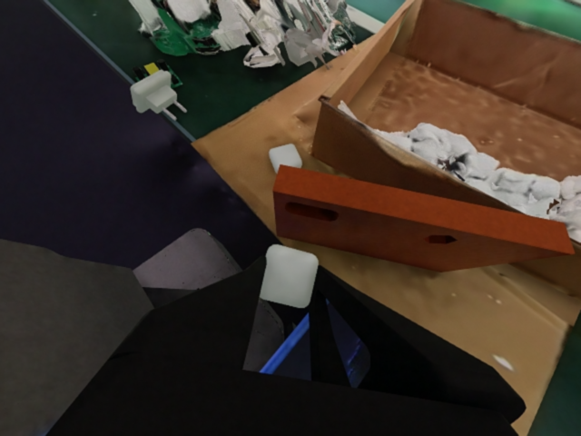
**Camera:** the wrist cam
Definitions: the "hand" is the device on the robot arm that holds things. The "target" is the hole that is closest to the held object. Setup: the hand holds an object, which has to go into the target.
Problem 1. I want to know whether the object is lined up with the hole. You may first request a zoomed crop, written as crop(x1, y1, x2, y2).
crop(220, 200, 370, 350)
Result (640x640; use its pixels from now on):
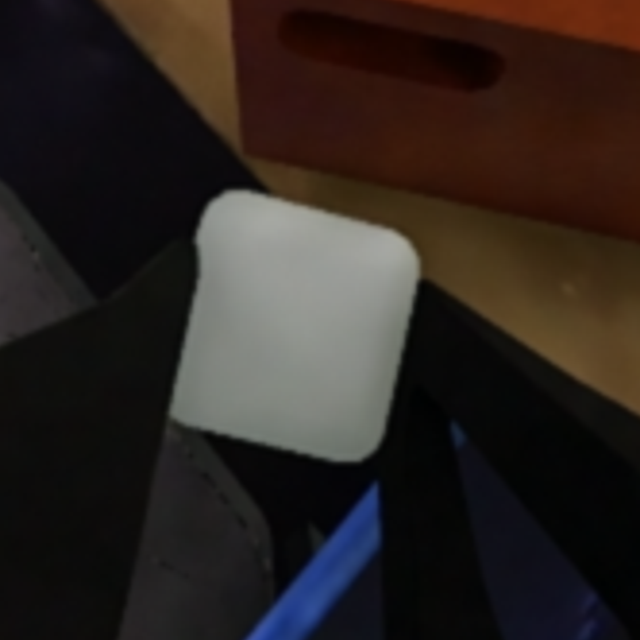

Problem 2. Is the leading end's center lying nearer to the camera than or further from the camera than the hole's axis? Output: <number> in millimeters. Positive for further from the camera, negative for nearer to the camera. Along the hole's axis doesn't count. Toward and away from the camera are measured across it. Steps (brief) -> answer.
Leading end at (318, 210), hole at (388, 52)
Gap along the axis ≈ 23.6 mm
Pushed straight in, it lands at (350, 55)
Its miss has a component of 9.8 px further from the camera
Scale that way ≈ 2.87 px/mm
Offset = 9.8 / 2.87 = 3.4 mm
Answer: 3.4

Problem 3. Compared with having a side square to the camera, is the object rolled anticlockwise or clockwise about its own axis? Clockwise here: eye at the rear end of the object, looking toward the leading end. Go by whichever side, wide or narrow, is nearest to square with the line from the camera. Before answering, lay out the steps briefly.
Across its leading end, its midline runs from (224, 185) to (410, 235)
Square to the camera, that would run from (224, 185) to (413, 236)
So it's rolled about 10° clockwise
Answer: clockwise

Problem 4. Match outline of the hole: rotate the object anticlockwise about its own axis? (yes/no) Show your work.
Across its leading end, its midline runs from (224, 185) to (410, 235)
Matched to the hole, that would run from (224, 185) to (413, 236)
So it's rolled about 9° clockwise
Answer: yes

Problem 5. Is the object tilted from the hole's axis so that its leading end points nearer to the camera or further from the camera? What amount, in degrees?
11 degrees nearer

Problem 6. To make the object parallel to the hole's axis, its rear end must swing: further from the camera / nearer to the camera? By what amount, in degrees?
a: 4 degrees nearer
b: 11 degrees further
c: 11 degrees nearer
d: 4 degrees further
c
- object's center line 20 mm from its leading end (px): (280, 360)
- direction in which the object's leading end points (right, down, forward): [0.25, -0.95, 0.19]
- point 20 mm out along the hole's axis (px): (363, 187)
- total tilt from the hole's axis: 11 degrees
